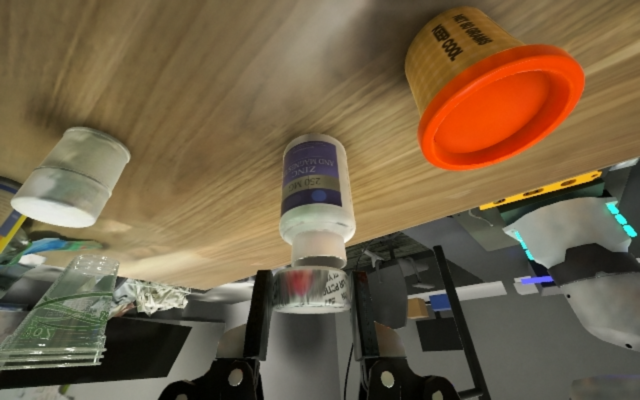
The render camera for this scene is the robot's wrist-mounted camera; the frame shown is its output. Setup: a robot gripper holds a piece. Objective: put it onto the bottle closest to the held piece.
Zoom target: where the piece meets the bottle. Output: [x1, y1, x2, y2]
[240, 210, 370, 340]
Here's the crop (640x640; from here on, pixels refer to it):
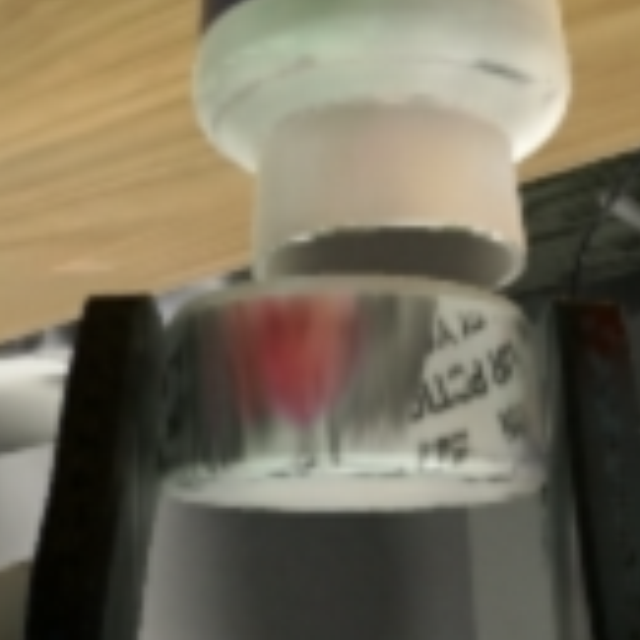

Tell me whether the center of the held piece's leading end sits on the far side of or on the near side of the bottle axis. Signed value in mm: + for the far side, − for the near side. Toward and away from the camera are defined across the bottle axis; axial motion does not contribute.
-1.6

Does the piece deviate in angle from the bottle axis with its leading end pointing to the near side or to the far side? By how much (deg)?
near side, 3.7°

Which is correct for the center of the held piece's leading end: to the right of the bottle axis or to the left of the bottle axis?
left

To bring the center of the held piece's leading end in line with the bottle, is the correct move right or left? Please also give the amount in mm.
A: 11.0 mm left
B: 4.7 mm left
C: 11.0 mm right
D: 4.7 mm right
D

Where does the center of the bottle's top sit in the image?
(389, 271)

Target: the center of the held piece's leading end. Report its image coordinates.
(347, 314)

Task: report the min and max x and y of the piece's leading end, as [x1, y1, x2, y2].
[168, 270, 524, 348]

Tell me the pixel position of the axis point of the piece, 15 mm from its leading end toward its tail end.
(348, 465)

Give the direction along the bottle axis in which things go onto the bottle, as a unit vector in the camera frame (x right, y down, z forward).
[-0.04, -0.84, 0.55]

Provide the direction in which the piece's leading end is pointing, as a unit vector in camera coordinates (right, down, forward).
[-0.02, -0.87, 0.49]

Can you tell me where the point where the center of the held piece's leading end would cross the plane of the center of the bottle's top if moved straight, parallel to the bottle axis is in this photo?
(346, 268)
